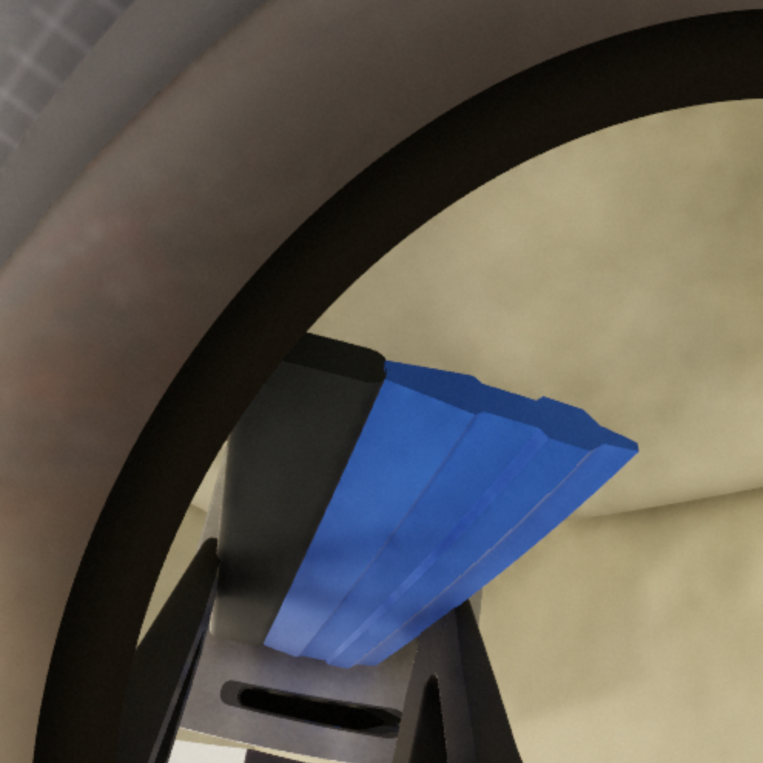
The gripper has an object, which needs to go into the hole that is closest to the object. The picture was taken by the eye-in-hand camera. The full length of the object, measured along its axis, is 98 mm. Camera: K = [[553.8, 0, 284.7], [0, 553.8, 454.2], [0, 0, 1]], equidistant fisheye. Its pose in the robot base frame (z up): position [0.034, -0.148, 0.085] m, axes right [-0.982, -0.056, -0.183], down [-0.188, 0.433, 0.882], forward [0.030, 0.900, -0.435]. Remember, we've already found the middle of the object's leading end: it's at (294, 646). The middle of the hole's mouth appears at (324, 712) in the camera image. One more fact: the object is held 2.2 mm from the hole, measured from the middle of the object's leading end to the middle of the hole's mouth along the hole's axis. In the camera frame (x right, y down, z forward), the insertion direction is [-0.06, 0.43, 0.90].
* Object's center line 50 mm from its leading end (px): (342, 576)
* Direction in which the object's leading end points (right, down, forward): [-0.15, 0.54, 0.83]
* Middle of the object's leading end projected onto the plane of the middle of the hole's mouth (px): (293, 647)
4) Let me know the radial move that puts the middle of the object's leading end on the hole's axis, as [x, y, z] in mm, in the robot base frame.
[-10.6, 0.0, 14.9]
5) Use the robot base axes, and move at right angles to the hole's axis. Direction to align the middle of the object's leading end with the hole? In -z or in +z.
+z
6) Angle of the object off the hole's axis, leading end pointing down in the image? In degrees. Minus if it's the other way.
8
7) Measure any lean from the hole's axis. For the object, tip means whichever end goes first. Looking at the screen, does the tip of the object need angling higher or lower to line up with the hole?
Higher
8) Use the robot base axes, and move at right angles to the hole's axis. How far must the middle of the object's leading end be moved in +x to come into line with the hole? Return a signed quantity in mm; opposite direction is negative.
-11
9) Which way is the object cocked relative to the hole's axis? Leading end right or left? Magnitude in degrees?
Left, 5°
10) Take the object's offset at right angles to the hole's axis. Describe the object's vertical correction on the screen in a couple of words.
Move it down
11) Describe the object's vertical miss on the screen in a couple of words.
Too far up
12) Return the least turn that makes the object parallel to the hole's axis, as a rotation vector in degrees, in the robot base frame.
[-8, 0, 4]
